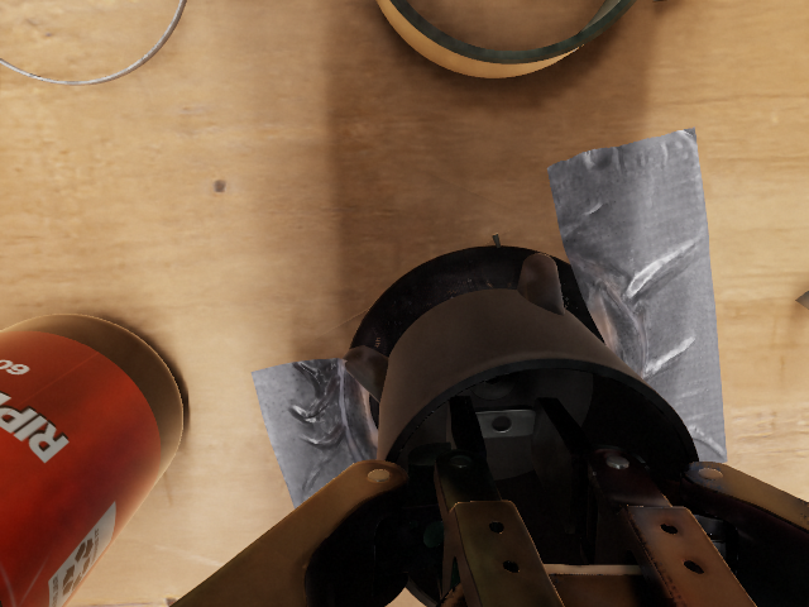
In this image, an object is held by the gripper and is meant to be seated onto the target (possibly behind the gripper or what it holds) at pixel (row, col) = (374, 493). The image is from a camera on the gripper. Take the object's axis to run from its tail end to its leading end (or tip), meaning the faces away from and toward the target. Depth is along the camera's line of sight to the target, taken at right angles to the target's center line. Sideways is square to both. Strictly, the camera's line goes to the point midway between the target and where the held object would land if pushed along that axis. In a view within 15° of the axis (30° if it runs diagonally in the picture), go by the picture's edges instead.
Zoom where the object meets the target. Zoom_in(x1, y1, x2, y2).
zoom_in(400, 310, 560, 470)
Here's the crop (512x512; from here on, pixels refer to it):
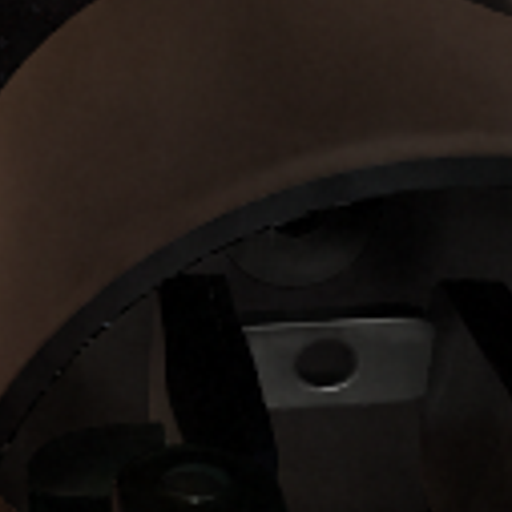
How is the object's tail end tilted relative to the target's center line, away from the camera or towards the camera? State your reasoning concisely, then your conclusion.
Leading end at (320, 348)
10 mm back along its center line: (338, 409)
If it were straight, that would be at (340, 399)
The difference has a component of 9.1 px away from the camera
At about 9.69 px/mm, that's 9.1 / 9.69 = 0.9 mm
Its tail end leans asin(0.9 / 10) = 5° that way, so its leading end points towards the camera
=> Away
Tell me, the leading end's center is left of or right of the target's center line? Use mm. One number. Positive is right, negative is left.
-3.6
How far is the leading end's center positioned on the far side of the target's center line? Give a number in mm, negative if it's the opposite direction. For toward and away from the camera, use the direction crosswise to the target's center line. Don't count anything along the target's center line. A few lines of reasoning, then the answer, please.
Leading end at (320, 348), target at (298, 205)
Gap along the axis ≈ 21.0 mm
Pushed straight on, it lands at (284, 258)
Its miss has a component of 44.0 px away from the camera
Scale that way ≈ 8.41 px/mm
Offset = 44.0 / 8.41 = 5.2 mm
=> 5.2
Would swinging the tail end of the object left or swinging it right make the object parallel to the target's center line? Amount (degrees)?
Right, 3 degrees
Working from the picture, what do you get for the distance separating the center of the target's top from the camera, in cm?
18.9 cm
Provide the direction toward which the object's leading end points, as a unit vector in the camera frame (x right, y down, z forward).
[0.00, -0.36, 0.93]
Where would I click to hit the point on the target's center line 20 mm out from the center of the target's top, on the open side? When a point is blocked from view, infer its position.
(334, 285)
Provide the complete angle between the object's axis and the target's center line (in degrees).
6 degrees
